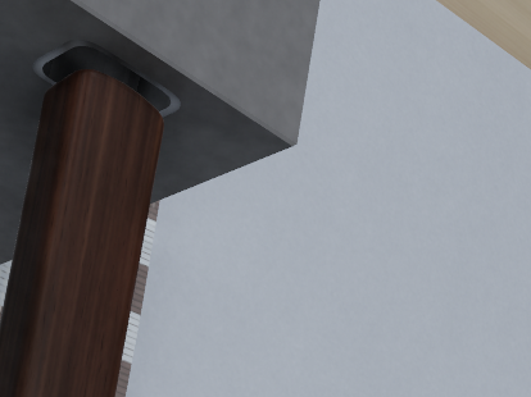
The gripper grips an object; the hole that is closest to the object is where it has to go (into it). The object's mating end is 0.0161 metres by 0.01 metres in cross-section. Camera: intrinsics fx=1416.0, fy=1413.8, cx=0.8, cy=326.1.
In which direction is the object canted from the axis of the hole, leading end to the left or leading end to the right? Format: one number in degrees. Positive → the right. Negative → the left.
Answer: -2
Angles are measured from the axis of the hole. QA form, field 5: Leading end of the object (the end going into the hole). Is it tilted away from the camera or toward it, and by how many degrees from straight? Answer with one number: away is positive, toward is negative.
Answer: 4°
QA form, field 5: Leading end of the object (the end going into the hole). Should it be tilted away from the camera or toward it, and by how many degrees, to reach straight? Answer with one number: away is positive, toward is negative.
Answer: -4°
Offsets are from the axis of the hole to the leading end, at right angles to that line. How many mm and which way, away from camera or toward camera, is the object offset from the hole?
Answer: 3 mm toward the camera.
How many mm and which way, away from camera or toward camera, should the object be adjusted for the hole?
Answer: 3 mm away from the camera.
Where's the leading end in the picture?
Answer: (107, 96)
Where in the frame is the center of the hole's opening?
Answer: (107, 85)
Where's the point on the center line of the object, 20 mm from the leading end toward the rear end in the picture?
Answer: (83, 218)
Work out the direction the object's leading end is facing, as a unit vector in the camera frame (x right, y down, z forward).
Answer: [0.19, -0.88, 0.45]
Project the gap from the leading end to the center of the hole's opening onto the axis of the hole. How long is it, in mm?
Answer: 3 mm
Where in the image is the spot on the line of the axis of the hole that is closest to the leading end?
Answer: (102, 105)
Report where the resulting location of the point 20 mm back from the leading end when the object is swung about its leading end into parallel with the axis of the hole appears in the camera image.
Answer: (78, 222)
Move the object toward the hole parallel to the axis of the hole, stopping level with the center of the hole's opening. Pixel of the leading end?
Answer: (111, 76)
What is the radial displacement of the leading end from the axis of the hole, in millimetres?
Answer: 3
